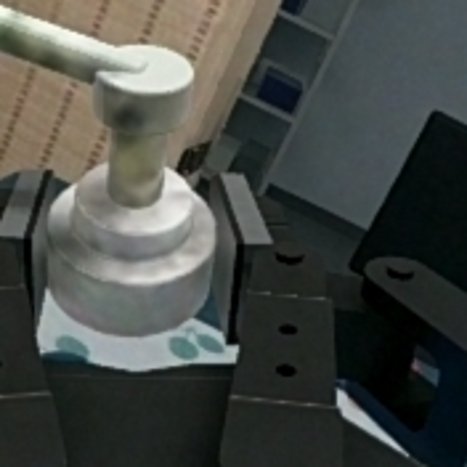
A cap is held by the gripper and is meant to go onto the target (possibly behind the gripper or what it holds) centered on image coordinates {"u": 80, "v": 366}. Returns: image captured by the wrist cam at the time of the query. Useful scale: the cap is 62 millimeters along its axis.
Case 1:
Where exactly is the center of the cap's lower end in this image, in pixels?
x=128, y=277
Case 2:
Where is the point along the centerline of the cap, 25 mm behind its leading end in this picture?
x=134, y=189
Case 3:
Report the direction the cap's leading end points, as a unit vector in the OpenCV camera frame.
[-0.07, 0.85, 0.52]
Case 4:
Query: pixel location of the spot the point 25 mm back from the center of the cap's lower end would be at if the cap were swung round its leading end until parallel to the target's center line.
x=174, y=181
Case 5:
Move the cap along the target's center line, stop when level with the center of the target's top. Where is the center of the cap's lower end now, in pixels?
x=80, y=373
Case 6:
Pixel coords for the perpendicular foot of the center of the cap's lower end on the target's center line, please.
x=127, y=271
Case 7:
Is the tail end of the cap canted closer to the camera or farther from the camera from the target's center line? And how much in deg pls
20.7° closer
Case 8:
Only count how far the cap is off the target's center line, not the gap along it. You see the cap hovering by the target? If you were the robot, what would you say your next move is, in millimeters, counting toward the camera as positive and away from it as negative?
-2.4 mm
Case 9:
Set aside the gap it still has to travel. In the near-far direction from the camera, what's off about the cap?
It's too near the camera.
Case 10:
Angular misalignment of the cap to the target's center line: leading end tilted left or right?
right
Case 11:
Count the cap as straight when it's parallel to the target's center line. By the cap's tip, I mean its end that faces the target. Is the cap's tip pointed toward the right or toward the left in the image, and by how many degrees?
Toward the right, 15.0°
